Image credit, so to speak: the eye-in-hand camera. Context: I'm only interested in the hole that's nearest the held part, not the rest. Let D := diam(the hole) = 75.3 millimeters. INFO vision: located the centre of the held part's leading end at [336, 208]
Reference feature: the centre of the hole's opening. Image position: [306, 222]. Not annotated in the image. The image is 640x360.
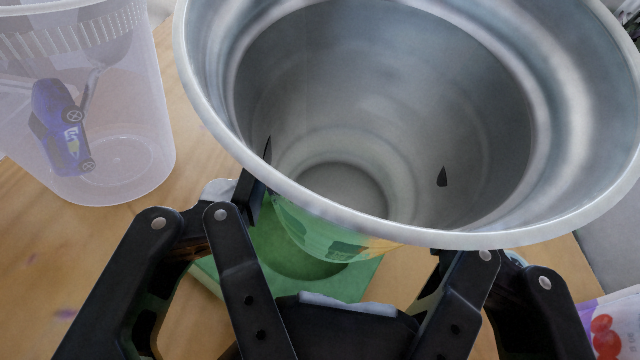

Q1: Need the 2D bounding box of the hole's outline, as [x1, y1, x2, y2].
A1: [247, 176, 362, 280]
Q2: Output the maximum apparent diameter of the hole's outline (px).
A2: 116 px
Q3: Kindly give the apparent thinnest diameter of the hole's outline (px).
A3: 102 px
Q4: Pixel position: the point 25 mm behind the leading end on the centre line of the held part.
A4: [342, 192]
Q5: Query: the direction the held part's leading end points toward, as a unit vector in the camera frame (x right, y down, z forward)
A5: [-0.08, 0.42, 0.90]
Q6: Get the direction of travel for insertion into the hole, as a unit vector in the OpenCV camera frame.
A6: [-0.19, 0.60, 0.78]
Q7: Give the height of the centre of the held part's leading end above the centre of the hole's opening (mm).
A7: 16.2 mm
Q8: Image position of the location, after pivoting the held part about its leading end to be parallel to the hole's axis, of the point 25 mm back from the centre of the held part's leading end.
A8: [347, 184]
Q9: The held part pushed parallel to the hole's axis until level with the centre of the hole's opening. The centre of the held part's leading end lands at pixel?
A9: [330, 220]
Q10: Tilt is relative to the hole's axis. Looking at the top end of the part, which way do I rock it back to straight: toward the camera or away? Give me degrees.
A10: Away from the camera, 14°
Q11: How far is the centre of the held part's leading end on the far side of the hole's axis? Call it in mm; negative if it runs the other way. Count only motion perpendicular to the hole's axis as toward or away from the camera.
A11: 7.7
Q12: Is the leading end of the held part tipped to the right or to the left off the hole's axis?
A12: Right
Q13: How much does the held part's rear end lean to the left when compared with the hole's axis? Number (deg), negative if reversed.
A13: 2
